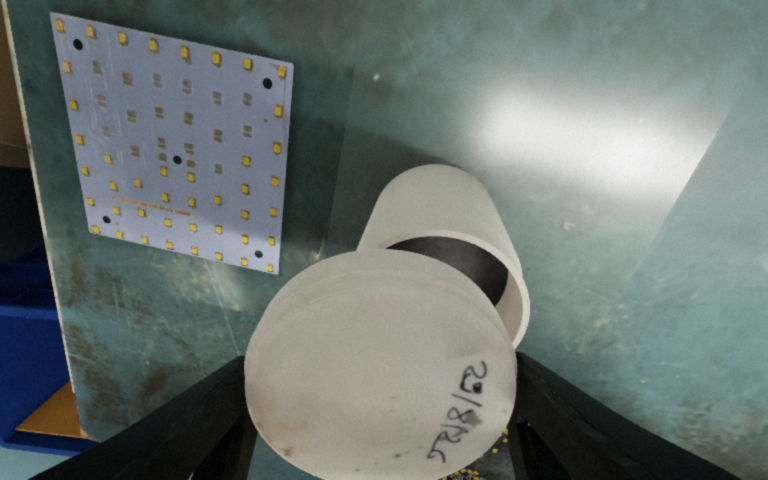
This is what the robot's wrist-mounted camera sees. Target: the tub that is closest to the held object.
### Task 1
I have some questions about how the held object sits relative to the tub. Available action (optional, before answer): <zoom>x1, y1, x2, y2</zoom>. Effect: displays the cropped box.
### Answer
<zoom>160, 50, 590, 480</zoom>
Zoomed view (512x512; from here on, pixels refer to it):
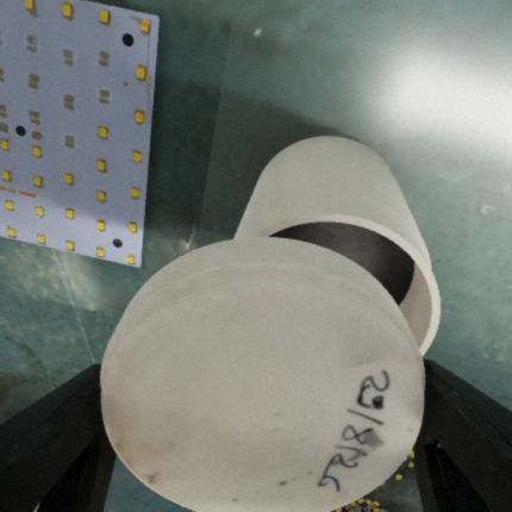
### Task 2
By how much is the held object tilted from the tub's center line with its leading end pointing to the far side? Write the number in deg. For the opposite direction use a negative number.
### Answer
1
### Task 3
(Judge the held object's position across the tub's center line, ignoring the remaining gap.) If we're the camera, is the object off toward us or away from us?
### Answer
away from us
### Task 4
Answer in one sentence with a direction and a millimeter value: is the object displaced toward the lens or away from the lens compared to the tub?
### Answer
It is displaced 3 mm away from the lens.
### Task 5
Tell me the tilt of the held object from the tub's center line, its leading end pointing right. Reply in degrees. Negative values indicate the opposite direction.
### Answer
-7
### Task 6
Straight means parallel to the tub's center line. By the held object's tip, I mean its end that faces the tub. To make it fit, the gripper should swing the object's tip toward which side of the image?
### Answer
Right
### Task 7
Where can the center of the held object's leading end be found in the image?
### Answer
x=263, y=364
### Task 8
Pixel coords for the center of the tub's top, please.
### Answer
x=325, y=314
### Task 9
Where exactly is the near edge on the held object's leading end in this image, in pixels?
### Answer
x=269, y=234
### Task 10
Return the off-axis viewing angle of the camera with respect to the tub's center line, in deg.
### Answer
36
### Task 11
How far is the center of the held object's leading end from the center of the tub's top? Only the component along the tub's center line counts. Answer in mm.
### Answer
16 mm
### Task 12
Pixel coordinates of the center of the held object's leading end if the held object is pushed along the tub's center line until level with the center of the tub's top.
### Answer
x=271, y=319
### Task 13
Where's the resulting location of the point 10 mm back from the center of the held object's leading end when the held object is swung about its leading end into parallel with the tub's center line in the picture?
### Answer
x=256, y=400
